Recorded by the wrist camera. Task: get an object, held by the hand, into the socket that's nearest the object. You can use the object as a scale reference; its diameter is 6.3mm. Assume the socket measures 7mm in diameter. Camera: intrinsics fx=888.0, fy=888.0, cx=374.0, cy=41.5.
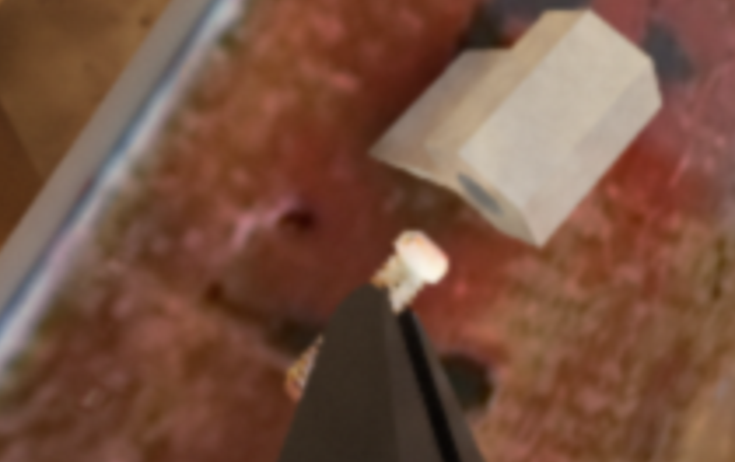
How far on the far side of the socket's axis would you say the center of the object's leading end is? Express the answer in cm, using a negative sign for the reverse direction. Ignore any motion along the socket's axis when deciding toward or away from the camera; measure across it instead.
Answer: 0.3

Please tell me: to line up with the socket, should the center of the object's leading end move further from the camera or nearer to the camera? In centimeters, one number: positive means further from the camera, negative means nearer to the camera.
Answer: -0.3

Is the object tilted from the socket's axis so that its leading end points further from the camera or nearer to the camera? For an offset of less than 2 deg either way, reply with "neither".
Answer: Nearer
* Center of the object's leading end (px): [432, 243]
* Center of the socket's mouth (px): [480, 194]
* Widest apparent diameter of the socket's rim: 63 px
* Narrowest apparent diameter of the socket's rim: 14 px
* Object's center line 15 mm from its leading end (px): [345, 340]
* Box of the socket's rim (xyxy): [456, 172, 504, 216]
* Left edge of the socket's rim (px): [456, 173]
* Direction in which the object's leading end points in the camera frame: [0.67, -0.75, -0.01]
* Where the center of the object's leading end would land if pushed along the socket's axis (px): [474, 196]
